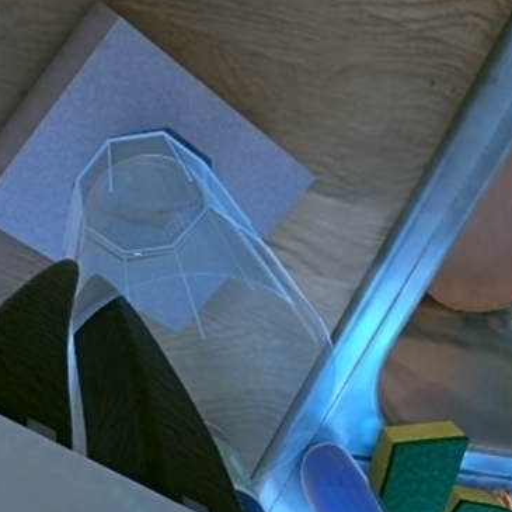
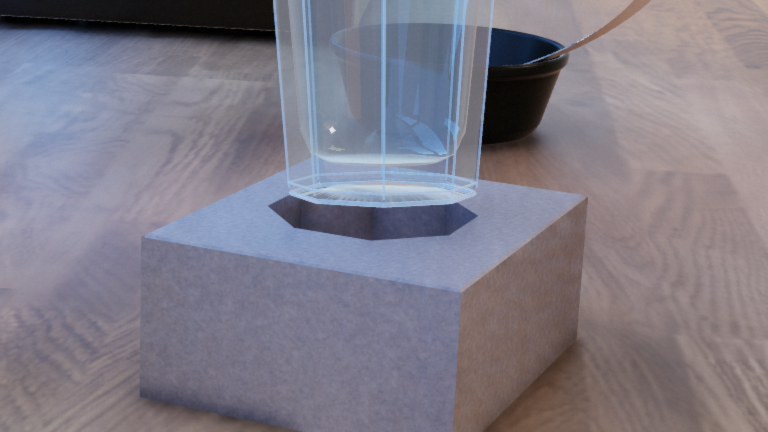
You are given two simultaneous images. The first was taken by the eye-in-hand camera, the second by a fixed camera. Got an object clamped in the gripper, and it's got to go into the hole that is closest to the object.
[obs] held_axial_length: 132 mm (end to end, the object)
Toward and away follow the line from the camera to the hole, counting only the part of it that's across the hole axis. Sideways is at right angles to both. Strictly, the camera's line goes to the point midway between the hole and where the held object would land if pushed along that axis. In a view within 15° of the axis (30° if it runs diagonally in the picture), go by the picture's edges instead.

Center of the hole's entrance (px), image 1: (145, 197)
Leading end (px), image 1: (142, 194)
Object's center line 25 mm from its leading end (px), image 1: (148, 218)
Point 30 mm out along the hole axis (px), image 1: (162, 226)
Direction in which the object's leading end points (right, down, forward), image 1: [-0.05, -0.43, 0.90]
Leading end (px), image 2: (382, 196)
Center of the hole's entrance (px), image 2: (372, 210)
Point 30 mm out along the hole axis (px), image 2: (377, 121)
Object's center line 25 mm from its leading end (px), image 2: (383, 120)
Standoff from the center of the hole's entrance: 4 mm
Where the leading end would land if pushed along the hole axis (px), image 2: (382, 208)
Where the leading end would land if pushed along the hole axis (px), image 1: (140, 190)
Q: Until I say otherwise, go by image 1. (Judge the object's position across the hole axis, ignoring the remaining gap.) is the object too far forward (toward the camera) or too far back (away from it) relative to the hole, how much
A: too far forward, 5 mm
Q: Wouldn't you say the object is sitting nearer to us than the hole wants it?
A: Yes
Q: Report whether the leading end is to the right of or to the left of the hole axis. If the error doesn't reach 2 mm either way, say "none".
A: none
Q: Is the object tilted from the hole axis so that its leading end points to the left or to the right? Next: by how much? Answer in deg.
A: 7 deg right
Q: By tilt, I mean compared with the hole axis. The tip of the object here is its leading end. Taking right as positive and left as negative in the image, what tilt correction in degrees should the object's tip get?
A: -7°
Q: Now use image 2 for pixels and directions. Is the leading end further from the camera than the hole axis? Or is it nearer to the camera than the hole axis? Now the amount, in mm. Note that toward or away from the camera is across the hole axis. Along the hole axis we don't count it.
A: 4 mm further
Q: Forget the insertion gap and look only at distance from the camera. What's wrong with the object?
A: Too far from the camera.
